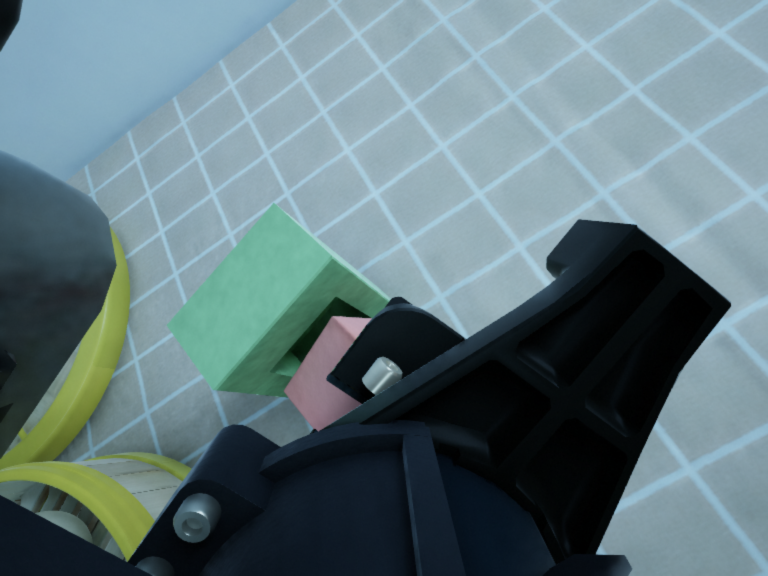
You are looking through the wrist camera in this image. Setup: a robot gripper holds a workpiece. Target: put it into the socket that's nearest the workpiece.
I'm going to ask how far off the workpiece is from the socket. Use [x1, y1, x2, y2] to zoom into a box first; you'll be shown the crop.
[180, 190, 390, 400]
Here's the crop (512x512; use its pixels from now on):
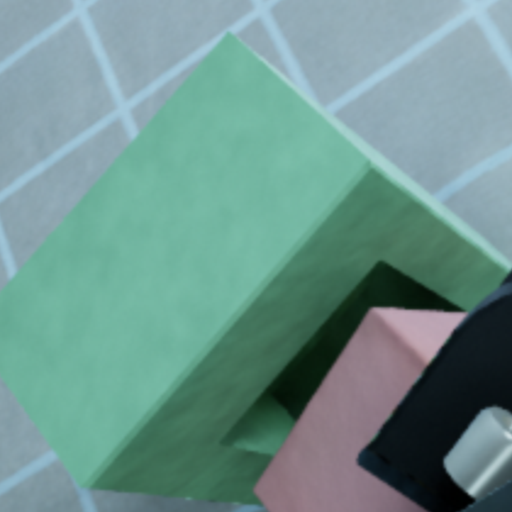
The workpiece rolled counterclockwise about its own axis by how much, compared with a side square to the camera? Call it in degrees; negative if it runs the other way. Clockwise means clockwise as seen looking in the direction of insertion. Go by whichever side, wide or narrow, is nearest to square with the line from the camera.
27
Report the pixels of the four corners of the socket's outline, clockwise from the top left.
(380, 258), (469, 313), (333, 466), (216, 444)
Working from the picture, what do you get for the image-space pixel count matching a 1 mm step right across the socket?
6.4
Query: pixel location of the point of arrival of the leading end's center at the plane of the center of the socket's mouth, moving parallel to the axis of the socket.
(353, 367)
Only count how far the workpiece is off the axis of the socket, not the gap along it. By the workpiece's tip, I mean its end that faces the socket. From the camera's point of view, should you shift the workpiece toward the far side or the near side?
The far side
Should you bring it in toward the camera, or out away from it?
Out away from it
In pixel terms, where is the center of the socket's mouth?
(354, 372)
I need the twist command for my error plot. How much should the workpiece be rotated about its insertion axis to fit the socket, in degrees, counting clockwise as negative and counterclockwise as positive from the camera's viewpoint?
-15°
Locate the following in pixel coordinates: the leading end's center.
(380, 395)
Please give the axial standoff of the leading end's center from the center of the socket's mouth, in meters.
0.0068 m
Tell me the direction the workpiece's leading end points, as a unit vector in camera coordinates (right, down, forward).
[-0.67, -0.59, 0.46]
